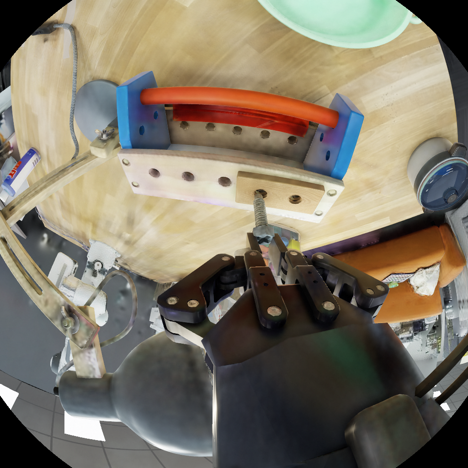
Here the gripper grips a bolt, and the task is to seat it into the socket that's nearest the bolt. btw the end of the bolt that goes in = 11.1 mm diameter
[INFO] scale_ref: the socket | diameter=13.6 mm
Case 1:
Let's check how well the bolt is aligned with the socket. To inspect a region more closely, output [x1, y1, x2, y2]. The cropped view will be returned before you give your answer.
[200, 160, 300, 260]
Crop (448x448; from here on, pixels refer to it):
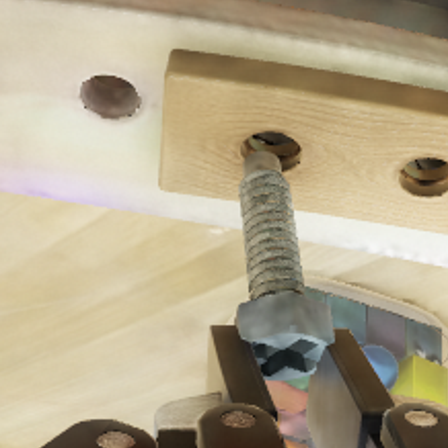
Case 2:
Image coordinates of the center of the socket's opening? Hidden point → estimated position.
(271,153)
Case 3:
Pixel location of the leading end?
(260,162)
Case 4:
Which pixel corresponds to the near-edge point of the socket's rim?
(273,132)
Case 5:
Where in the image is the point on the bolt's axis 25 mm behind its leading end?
(271,250)
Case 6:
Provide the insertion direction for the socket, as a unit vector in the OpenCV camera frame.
[0.15, -0.85, 0.50]
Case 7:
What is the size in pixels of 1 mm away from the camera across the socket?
3.0
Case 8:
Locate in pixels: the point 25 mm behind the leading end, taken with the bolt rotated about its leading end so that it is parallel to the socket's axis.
(251,251)
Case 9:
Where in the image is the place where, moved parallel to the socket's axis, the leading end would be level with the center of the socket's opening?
(261,154)
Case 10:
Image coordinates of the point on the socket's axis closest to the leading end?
(270,161)
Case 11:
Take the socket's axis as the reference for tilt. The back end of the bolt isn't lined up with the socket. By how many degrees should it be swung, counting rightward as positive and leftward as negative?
-10°
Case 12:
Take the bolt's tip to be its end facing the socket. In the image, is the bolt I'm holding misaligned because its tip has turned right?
No
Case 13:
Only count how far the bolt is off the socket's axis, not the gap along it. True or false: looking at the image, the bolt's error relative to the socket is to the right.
False
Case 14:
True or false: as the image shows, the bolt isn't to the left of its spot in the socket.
False
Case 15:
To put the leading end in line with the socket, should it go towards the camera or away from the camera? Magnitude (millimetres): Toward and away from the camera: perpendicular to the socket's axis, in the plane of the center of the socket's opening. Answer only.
1 mm towards
